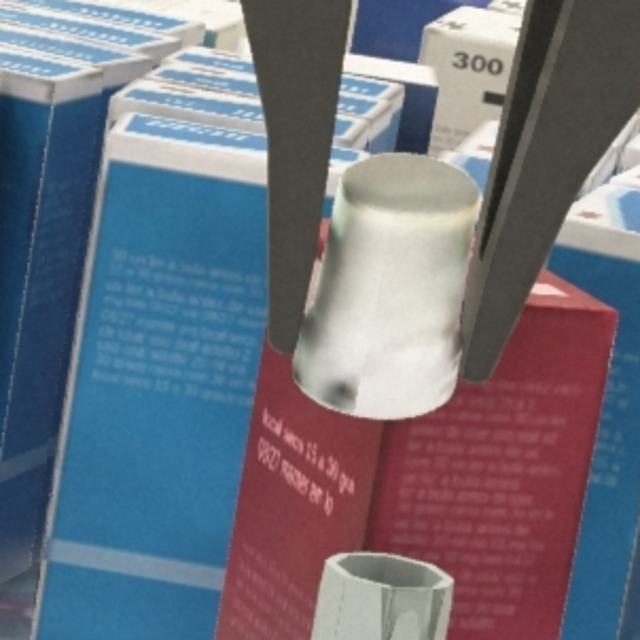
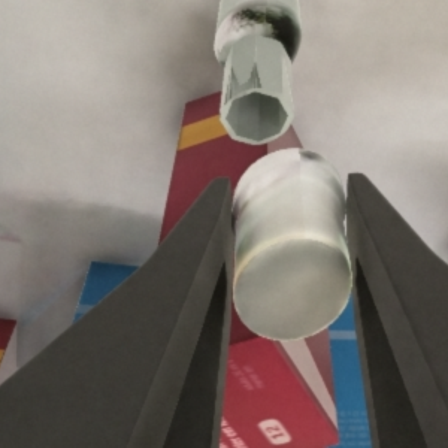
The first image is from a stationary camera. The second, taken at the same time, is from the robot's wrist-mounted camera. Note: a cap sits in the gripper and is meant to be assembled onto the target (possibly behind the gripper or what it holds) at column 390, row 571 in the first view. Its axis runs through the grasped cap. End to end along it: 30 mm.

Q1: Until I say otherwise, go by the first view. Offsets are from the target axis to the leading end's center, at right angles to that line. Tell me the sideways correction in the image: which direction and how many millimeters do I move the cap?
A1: Right, 7 mm

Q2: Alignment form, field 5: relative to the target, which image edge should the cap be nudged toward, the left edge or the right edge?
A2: Right edge

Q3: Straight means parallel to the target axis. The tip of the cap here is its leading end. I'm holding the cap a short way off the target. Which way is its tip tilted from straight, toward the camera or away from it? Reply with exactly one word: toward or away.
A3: away
